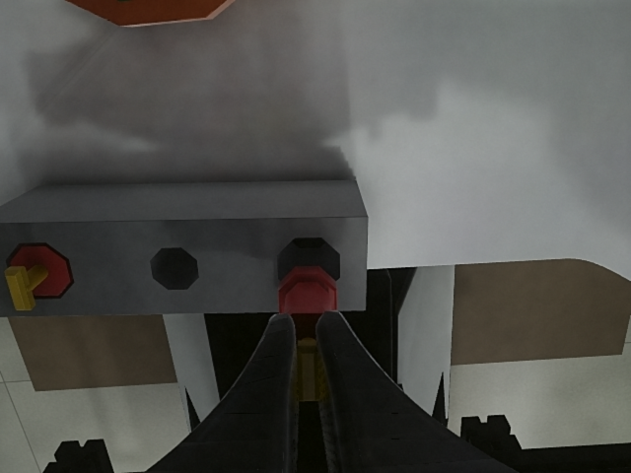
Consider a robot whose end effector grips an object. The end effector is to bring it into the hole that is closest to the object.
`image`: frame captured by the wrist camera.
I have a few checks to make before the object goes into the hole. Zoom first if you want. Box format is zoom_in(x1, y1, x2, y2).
zoom_in(160, 153, 480, 473)
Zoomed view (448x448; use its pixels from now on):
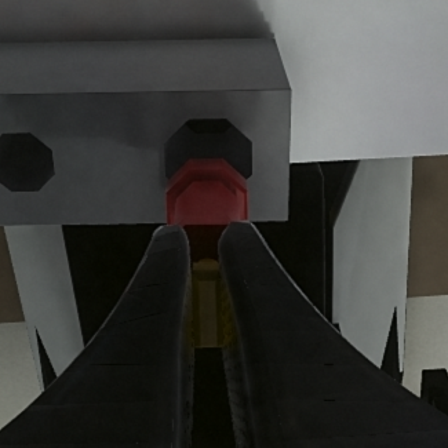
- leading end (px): (207, 194)
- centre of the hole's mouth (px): (208, 159)
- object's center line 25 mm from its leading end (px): (207, 237)
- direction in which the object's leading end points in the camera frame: [-0.02, -0.25, 0.97]
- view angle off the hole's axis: 26°
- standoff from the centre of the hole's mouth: 3.4 mm
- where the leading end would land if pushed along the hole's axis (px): (207, 187)

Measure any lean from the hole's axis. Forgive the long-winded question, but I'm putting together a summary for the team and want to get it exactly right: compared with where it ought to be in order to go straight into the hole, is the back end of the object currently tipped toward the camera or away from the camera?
Toward

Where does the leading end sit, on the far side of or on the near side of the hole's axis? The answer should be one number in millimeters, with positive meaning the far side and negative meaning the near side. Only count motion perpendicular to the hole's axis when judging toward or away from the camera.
7.8

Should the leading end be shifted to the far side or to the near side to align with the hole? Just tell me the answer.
near side
